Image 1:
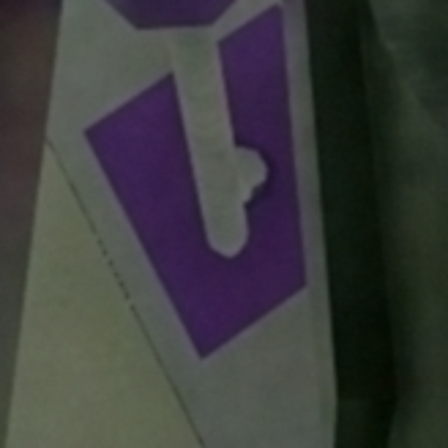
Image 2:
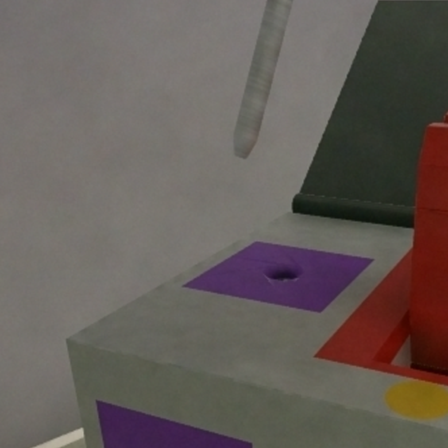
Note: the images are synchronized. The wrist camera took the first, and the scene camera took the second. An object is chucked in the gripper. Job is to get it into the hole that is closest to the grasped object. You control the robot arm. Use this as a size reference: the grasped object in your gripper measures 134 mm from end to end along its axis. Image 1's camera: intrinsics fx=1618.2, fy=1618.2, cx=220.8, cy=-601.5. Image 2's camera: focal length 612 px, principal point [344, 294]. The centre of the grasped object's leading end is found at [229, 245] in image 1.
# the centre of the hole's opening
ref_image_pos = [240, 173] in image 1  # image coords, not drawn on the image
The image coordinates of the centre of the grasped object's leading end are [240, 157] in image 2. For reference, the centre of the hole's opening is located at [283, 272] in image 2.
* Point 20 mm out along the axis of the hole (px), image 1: [231, 163]
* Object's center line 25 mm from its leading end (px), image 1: [213, 156]
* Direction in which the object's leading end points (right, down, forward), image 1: [0.08, 0.75, 0.65]
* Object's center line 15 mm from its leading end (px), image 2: [258, 85]
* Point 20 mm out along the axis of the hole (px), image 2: [281, 189]
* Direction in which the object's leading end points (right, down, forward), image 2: [-0.28, 0.94, 0.18]
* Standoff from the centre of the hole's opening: 28.1 mm
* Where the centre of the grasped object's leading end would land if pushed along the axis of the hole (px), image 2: [246, 281]
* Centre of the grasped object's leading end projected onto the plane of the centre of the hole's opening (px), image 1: [243, 251]

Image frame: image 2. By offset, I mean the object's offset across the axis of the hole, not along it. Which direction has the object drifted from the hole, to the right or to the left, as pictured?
It has drifted to the left.

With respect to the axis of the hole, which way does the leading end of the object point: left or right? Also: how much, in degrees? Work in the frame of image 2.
Left, 17°

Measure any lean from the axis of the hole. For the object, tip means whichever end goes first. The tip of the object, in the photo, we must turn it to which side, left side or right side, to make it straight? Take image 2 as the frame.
right

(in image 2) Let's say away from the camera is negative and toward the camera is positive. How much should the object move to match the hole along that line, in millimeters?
-5.1 mm

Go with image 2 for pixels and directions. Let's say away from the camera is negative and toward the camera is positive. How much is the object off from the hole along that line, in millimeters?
+5.1 mm

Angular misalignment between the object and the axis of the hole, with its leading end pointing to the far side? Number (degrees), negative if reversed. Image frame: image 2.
-11

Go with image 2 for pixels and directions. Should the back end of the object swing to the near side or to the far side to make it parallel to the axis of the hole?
Near side
